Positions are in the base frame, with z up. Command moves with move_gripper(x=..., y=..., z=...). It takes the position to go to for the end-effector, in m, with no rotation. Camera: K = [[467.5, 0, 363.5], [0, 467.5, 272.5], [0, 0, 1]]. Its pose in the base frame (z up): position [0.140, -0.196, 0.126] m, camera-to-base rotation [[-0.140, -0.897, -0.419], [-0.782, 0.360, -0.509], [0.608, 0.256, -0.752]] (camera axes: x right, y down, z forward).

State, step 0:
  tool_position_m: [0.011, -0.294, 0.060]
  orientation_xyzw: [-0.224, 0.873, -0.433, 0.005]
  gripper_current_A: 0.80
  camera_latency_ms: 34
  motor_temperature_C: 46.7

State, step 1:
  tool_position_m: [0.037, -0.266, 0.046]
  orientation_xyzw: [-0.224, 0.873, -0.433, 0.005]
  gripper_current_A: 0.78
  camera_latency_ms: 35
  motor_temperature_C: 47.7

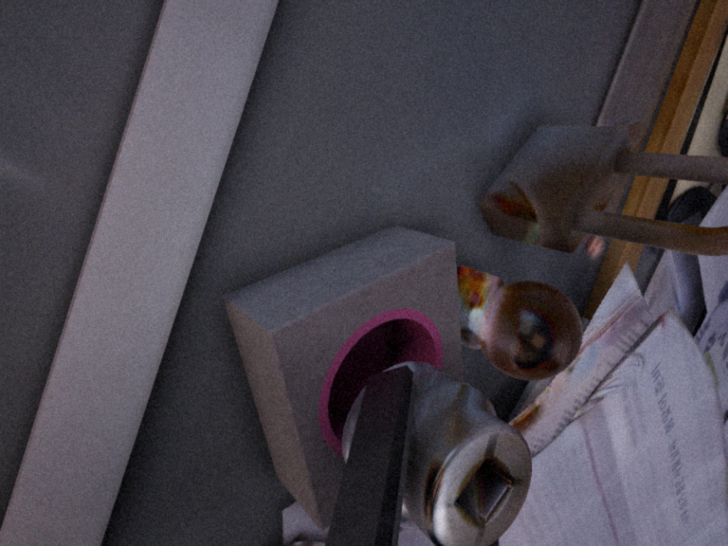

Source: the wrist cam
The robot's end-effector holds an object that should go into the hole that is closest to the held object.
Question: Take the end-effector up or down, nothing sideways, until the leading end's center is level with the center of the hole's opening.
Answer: move_gripper(x=0.037, y=-0.266, z=0.041)

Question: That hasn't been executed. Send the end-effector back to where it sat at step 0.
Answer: move_gripper(x=0.011, y=-0.294, z=0.060)

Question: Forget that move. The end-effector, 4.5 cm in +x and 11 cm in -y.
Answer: move_gripper(x=0.082, y=-0.376, z=0.046)
